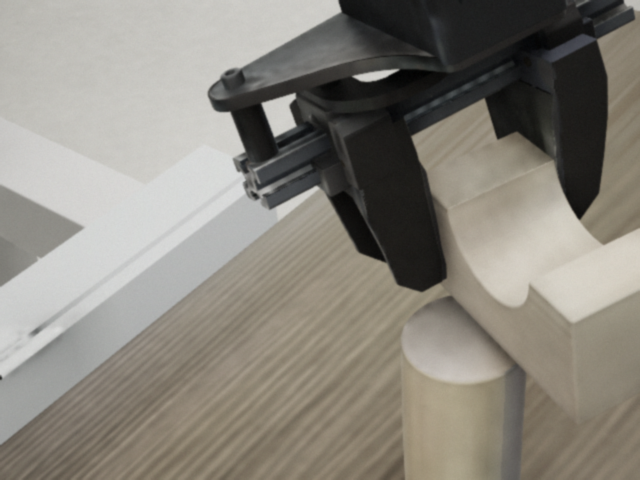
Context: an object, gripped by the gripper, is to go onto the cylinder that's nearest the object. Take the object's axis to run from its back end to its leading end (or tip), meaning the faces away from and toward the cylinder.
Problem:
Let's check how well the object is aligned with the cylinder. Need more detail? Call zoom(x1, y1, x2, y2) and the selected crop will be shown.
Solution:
zoom(300, 140, 640, 480)
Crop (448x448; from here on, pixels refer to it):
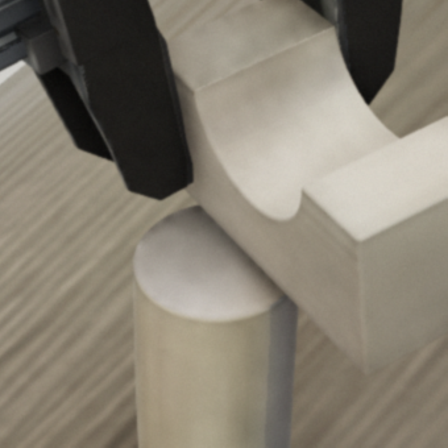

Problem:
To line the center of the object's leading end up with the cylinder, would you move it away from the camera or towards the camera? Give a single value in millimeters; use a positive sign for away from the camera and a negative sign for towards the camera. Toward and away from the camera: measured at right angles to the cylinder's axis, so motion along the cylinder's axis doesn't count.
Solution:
-3.2

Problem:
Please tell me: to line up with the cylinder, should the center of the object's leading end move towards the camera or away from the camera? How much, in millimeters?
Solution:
towards, 3.2 mm

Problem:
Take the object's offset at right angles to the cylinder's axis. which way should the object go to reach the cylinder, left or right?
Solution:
left

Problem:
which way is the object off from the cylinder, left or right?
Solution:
right

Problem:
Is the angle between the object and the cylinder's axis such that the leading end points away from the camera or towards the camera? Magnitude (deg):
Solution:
away, 1°

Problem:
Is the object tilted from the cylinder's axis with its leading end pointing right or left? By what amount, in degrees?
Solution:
right, 5°

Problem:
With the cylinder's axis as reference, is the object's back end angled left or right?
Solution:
left
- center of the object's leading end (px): (328, 231)
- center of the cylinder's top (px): (216, 256)
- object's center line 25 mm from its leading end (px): (319, 120)
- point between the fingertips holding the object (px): (243, 128)
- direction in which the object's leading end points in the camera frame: [0.18, 0.77, 0.61]
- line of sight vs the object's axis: 47°
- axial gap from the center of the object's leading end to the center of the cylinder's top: 3.9 mm
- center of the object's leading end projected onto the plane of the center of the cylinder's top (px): (328, 248)
